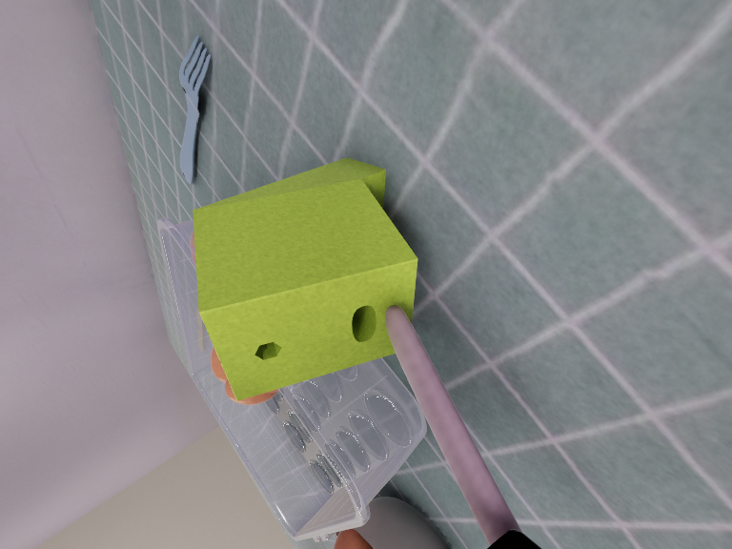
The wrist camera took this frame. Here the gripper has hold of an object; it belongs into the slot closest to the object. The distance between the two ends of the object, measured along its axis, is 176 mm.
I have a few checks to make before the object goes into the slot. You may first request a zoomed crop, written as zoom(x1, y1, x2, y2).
zoom(290, 200, 550, 460)
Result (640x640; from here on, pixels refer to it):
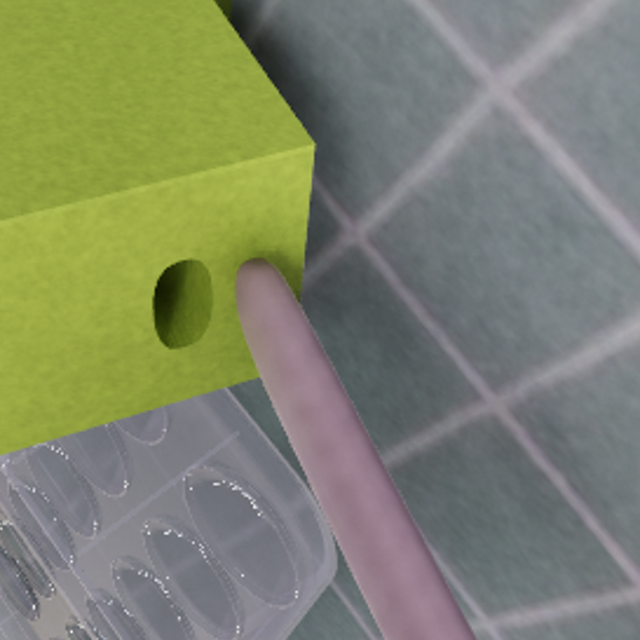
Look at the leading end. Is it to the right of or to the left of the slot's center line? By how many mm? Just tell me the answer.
Right, 10.1 mm
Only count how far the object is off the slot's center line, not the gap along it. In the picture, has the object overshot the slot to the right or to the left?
It has overshot to the right.
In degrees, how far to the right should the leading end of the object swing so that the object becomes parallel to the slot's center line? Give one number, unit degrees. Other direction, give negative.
-1
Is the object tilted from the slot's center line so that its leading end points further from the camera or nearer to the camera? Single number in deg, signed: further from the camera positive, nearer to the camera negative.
4
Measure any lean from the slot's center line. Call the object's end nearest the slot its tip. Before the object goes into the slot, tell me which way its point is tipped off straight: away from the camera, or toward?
Away
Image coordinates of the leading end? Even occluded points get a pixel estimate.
[247, 273]
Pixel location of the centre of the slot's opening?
[183, 305]
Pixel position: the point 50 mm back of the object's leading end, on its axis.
[410, 595]
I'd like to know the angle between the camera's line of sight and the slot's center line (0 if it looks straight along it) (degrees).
52 deg
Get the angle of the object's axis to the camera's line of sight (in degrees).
48 deg
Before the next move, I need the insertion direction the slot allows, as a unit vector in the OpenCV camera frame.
[-0.33, -0.63, 0.70]
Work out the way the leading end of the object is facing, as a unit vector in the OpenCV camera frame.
[-0.29, -0.60, 0.75]
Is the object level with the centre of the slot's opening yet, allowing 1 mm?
Yes
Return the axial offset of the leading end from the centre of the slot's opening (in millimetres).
0.1 mm
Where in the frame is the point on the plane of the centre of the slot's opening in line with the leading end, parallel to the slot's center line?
[247, 273]
